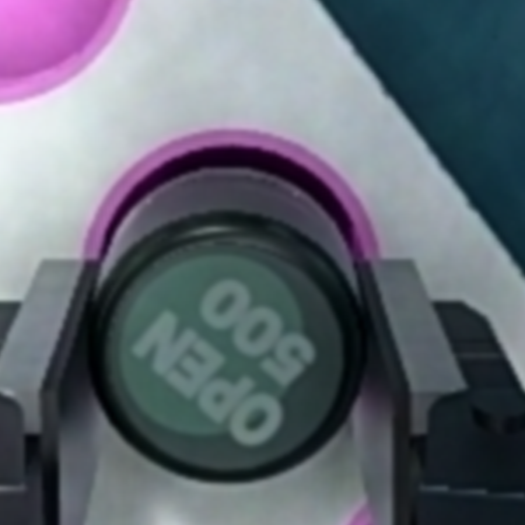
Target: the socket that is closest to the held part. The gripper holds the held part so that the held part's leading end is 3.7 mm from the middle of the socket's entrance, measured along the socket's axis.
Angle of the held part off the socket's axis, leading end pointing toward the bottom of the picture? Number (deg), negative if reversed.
-5.5
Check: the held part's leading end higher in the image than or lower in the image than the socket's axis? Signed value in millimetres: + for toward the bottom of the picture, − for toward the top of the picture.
0.2
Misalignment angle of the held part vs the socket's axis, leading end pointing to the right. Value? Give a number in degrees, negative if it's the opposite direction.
1.7
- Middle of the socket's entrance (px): (231, 280)
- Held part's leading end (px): (228, 289)
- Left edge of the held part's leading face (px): (102, 288)
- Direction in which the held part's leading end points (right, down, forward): [0.02, -0.09, 1.00]
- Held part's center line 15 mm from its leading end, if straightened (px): (231, 327)
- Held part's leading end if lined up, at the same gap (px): (231, 288)
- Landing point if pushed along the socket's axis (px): (227, 281)
